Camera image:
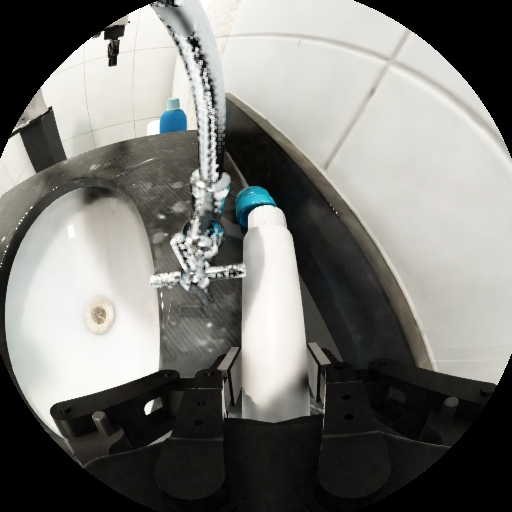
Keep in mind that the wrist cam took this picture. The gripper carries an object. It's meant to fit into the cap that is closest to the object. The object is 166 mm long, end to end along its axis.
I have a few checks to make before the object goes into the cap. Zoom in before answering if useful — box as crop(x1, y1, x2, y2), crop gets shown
crop(160, 120, 390, 350)
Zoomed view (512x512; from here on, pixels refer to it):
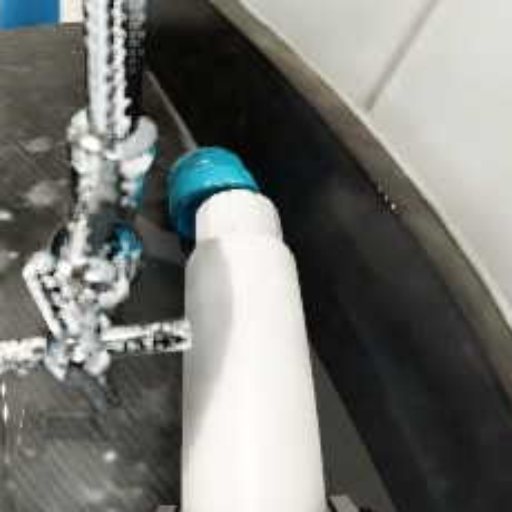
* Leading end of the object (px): [237, 220]
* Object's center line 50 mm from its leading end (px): [244, 328]
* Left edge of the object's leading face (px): [197, 227]
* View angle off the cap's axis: 53 degrees
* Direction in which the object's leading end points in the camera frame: [-0.02, -0.84, 0.55]
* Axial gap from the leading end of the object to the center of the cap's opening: 7 mm
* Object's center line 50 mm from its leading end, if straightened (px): [275, 331]
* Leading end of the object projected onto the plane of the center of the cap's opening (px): [232, 206]
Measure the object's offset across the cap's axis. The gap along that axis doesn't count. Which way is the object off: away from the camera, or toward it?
toward
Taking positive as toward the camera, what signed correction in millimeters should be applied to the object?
-3 mm
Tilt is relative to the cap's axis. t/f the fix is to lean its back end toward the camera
false
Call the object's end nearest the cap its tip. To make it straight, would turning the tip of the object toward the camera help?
Yes
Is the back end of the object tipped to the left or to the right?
left
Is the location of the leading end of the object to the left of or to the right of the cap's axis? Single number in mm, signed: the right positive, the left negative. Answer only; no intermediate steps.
6
